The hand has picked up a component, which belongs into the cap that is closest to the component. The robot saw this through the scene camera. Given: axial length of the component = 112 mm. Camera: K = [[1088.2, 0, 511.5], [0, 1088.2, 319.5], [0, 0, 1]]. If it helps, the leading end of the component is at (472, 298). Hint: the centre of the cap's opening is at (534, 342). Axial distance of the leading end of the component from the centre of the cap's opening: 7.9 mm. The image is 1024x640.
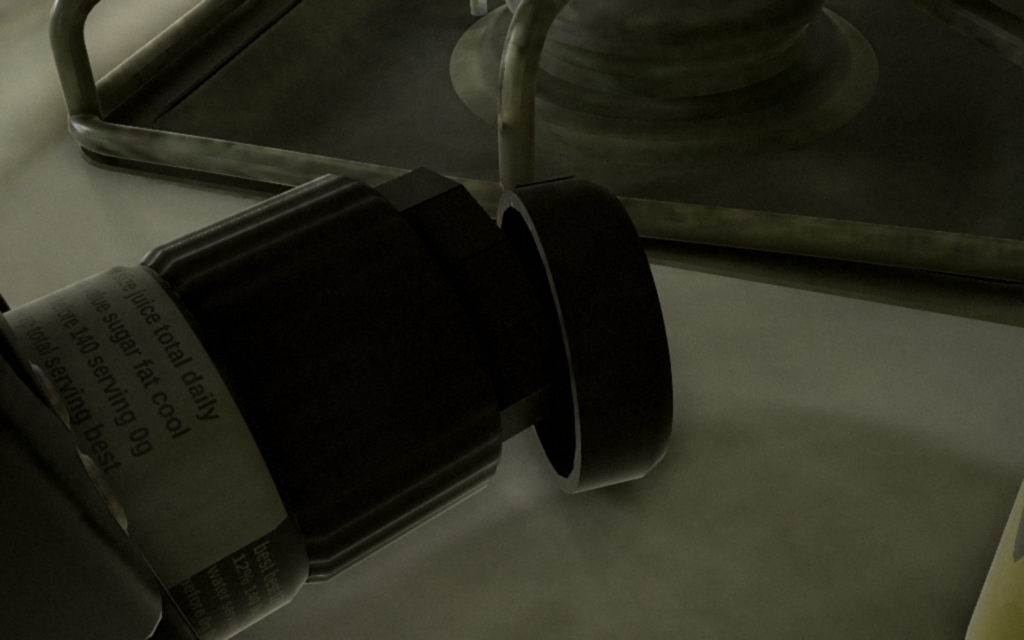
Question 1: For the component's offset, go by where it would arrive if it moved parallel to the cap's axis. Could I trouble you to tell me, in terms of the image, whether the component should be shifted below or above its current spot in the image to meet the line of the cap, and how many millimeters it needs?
Below, 7.3 mm
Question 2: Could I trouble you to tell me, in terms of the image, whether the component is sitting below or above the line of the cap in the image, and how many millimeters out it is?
Above, 7.3 mm
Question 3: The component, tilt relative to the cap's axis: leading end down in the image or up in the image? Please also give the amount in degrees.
Up, 15°
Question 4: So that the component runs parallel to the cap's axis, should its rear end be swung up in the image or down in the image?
Up
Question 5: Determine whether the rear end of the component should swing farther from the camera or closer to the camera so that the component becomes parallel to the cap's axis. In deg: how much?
Farther, 16°
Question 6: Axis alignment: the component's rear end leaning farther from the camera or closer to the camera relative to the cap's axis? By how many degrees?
Closer, 16°
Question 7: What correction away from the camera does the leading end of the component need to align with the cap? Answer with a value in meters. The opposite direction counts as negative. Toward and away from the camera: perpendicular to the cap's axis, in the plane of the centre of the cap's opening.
0.0059
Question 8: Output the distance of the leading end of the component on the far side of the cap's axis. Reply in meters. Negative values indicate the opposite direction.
-0.0059
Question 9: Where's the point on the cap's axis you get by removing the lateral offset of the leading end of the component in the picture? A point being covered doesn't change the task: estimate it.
(477, 354)
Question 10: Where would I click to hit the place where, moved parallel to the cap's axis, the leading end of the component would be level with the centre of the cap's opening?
(531, 286)
